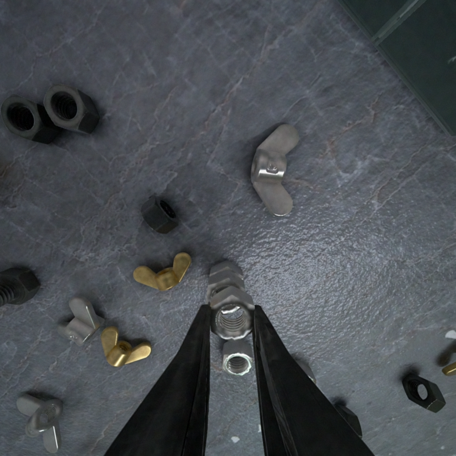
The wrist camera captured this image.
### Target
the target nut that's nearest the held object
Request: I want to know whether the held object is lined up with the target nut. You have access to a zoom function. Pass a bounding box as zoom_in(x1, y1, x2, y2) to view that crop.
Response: zoom_in(190, 260, 290, 360)
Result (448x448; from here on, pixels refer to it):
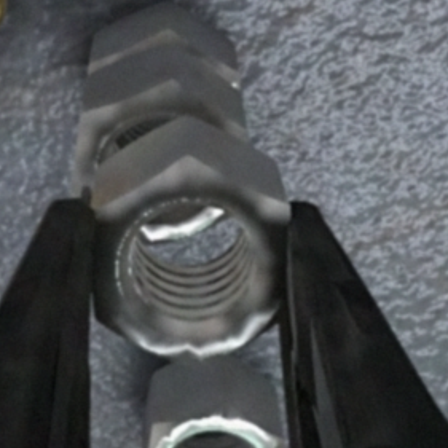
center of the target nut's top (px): x=158, y=170
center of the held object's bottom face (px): x=188, y=207
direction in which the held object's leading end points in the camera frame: [-0.01, -0.12, 0.99]
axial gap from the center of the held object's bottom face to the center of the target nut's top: 5.4 mm
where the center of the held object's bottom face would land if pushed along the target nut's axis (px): x=186, y=181
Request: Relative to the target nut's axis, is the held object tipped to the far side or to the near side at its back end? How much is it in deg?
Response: near side, 6.6°
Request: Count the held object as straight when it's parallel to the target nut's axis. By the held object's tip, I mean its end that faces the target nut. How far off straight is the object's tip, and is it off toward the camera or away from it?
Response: 6.6°, away from the camera
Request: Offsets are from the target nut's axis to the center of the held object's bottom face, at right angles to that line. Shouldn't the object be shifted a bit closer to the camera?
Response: Yes
